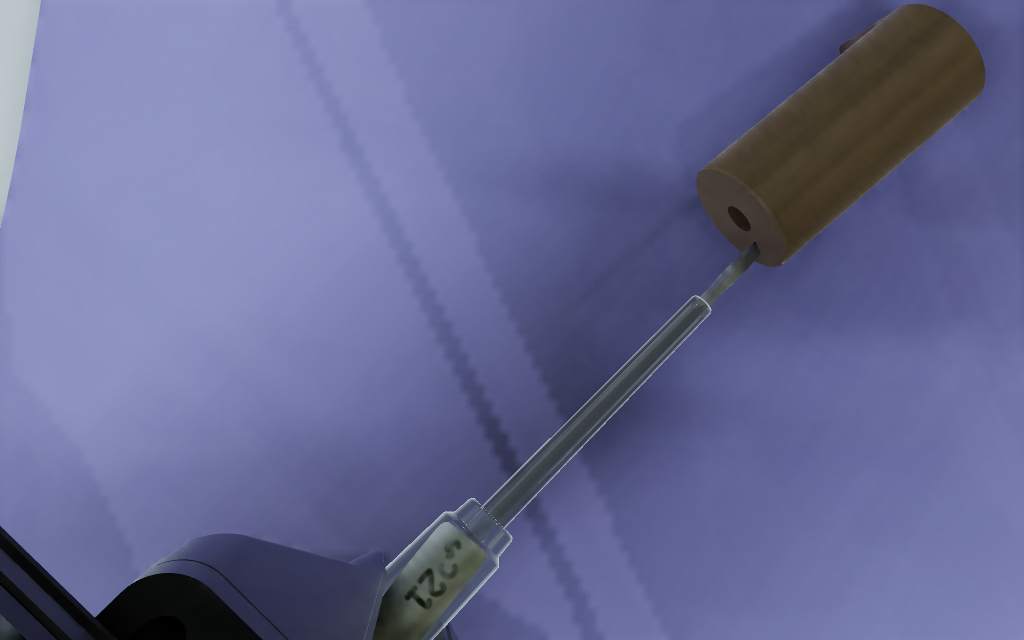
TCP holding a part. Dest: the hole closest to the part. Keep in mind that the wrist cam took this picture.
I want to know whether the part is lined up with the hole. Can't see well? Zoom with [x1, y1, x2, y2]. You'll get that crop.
[550, 140, 820, 410]
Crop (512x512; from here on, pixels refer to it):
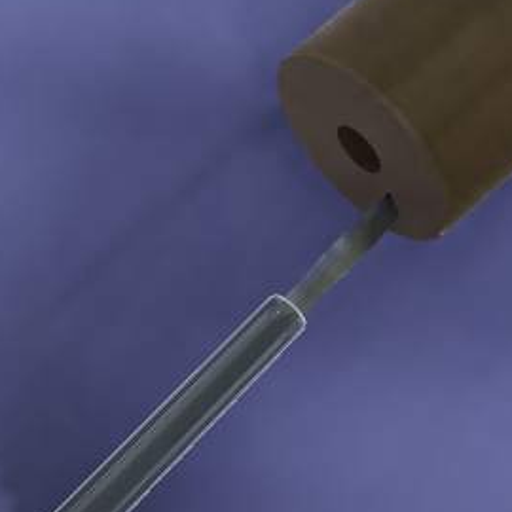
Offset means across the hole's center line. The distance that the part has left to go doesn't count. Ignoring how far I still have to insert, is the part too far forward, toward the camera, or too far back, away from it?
It's too far forward.
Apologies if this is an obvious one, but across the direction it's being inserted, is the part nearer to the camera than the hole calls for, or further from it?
nearer
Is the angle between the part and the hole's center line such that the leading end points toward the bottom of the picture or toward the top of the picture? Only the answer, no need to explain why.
Up
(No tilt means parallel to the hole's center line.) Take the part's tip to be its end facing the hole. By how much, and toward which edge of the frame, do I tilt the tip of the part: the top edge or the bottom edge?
5° toward the bottom edge
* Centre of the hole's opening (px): (358, 149)
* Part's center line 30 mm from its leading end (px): (173, 428)
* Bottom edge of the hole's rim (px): (378, 171)
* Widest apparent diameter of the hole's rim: 60 px
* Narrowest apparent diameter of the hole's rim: 24 px
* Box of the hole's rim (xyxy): [337, 125, 380, 173]
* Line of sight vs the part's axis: 68 deg
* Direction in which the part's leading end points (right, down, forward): [0.71, -0.69, 0.16]
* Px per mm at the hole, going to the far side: 4.1
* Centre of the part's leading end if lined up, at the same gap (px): (338, 166)
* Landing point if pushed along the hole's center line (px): (414, 186)
